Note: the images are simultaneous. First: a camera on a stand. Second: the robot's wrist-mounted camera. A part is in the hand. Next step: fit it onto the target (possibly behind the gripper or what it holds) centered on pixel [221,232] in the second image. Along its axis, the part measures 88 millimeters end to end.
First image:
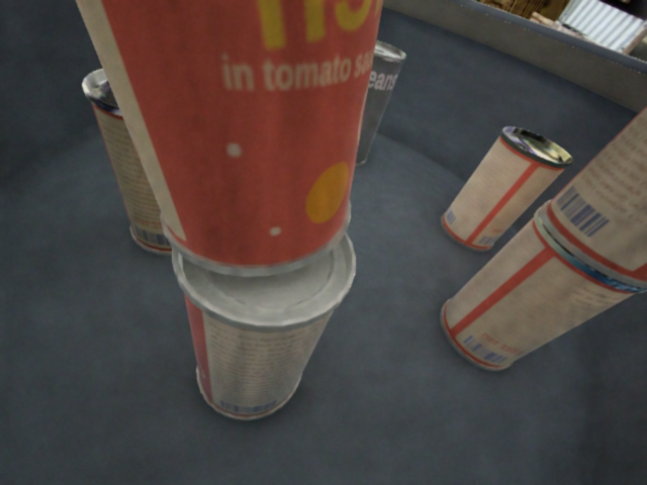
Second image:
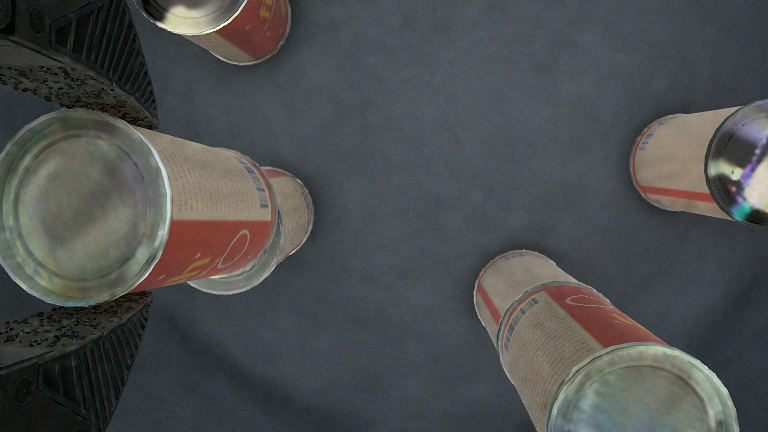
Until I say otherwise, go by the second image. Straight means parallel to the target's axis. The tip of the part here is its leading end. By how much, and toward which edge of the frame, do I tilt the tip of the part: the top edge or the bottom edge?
8° toward the top edge

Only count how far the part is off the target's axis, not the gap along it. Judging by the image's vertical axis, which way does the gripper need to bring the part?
Down

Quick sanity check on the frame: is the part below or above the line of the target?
Above

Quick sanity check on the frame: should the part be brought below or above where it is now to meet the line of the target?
Below

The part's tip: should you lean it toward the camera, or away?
away

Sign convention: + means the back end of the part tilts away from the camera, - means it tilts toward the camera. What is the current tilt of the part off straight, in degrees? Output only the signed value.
+5

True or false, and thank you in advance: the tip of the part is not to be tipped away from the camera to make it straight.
False
